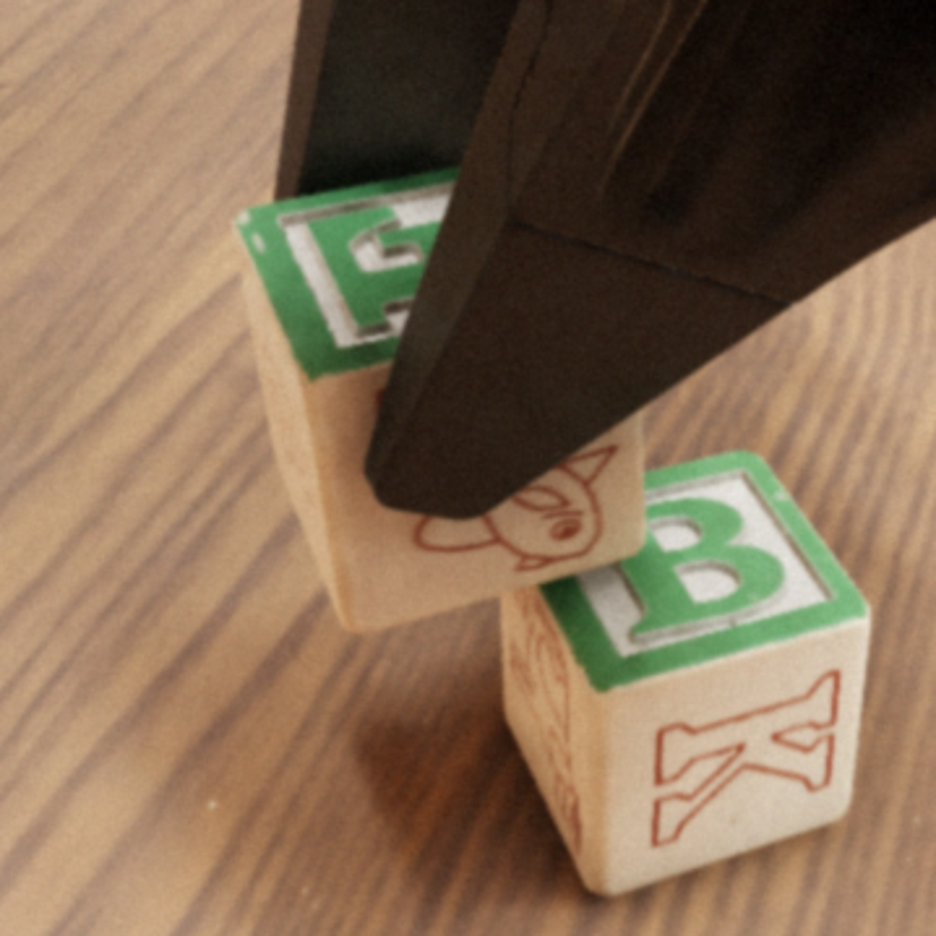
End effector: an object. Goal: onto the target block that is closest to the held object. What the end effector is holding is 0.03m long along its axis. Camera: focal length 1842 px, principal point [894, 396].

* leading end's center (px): [457, 504]
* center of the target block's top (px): [681, 557]
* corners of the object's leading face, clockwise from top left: [273, 457], [550, 388], [651, 554], [347, 643]
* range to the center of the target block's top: 18.9 cm
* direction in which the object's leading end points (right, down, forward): [-0.05, 0.80, 0.60]
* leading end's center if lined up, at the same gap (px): [682, 540]
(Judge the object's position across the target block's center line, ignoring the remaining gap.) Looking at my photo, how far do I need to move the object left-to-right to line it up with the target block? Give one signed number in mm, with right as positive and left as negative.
+22 mm
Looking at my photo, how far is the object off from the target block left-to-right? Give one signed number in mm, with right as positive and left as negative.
-22 mm
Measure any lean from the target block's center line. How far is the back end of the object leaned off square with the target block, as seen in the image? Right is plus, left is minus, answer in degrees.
-2°
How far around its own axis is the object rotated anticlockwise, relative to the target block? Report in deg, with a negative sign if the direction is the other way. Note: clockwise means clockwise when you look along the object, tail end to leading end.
0
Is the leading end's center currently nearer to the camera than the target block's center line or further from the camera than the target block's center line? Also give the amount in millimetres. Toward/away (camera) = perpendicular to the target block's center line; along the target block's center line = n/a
further, 6 mm
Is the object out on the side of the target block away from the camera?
Yes
